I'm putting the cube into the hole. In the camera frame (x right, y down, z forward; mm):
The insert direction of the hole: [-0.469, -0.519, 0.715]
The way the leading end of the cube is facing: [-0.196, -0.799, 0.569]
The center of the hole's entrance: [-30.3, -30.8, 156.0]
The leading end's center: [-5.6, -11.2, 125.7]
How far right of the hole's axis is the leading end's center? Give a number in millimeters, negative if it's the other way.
4.9
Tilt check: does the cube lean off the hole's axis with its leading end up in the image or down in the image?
up
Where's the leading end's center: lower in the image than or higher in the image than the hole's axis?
higher
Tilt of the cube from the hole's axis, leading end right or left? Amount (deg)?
right, 15°
